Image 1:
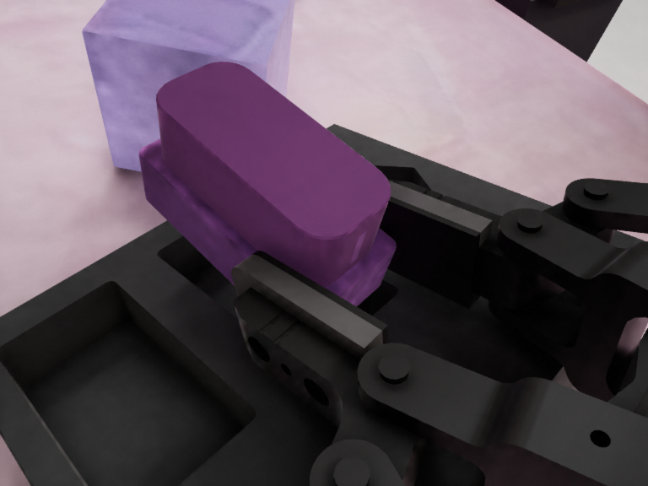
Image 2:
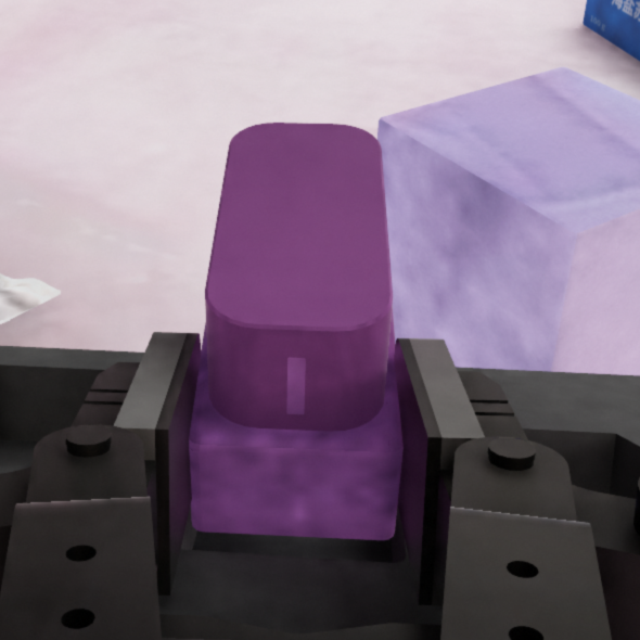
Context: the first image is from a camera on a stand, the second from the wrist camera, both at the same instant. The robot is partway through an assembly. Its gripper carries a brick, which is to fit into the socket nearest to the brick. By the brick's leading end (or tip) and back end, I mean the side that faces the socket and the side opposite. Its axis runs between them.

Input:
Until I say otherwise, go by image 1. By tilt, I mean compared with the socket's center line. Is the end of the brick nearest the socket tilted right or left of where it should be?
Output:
left

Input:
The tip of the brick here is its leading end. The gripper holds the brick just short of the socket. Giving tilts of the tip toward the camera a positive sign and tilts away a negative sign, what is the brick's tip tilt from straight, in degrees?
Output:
-17°
